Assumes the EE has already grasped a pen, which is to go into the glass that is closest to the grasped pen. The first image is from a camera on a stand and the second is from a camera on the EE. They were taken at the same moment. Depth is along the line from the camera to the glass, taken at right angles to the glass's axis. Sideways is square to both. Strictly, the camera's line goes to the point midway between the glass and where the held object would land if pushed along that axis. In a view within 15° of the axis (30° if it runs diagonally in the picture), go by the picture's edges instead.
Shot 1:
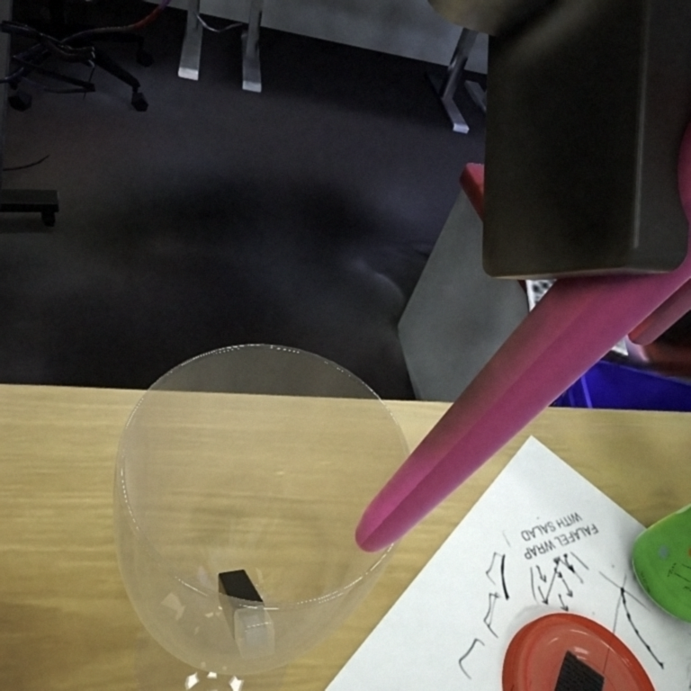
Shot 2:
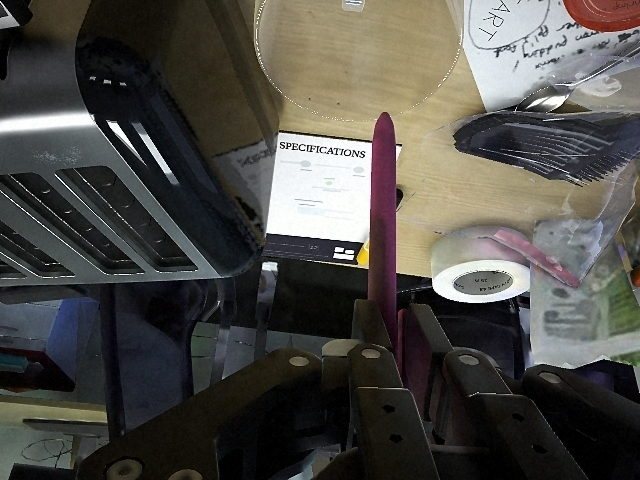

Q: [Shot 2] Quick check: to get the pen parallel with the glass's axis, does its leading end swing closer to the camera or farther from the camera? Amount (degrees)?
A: Farther, 5.0°

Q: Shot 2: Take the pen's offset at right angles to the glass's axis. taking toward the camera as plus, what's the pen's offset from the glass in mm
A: -30.5 mm

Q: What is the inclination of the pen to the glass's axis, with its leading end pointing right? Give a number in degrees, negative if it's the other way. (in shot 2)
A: 0.9
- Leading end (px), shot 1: [362, 545]
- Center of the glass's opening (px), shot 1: [275, 453]
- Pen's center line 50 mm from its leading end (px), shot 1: [450, 454]
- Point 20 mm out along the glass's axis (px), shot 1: [289, 410]
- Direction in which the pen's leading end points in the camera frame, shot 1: [-0.27, 0.59, 0.76]
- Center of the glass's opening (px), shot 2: [356, 49]
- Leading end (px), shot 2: [385, 112]
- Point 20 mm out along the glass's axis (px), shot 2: [355, 86]
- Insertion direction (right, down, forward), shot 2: [0.06, -0.86, 0.50]
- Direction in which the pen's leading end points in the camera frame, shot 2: [0.07, -0.90, 0.42]
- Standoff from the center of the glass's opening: 2.7 mm
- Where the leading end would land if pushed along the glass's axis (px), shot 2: [384, 107]
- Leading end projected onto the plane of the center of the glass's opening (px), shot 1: [359, 549]

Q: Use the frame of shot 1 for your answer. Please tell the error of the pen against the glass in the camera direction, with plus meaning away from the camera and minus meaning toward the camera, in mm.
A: -13.6 mm
